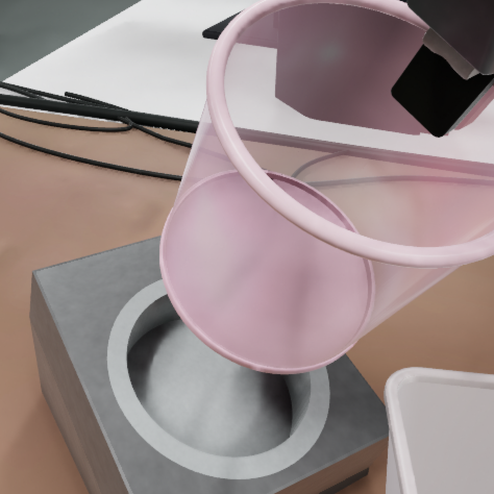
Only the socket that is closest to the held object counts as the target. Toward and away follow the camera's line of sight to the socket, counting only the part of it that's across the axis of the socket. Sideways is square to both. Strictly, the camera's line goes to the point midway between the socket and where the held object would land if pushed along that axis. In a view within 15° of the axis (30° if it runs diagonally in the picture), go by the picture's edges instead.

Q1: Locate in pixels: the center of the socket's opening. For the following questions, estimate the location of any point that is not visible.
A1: (219, 363)

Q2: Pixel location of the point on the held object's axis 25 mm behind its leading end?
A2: (288, 234)

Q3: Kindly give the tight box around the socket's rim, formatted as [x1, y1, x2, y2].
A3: [126, 287, 310, 456]

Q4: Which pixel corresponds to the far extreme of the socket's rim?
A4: (247, 296)

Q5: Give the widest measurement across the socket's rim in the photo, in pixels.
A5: 194

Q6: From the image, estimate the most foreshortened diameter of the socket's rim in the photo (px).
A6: 159

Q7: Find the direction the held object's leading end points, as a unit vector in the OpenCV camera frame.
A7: [-0.15, 0.56, 0.82]

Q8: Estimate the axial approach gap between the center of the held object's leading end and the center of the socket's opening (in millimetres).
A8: 70.9

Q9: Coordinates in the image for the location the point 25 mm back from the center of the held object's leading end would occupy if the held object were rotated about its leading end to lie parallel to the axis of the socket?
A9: (285, 220)

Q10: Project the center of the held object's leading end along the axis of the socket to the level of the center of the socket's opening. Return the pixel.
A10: (223, 364)

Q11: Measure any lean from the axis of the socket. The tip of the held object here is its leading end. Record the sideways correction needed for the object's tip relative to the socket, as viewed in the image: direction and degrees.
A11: Right, 6°

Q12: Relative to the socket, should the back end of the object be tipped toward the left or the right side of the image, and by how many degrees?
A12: Toward the left side, 6 degrees

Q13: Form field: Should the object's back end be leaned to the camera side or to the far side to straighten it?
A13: The back end should be leaned 12° to the far side.
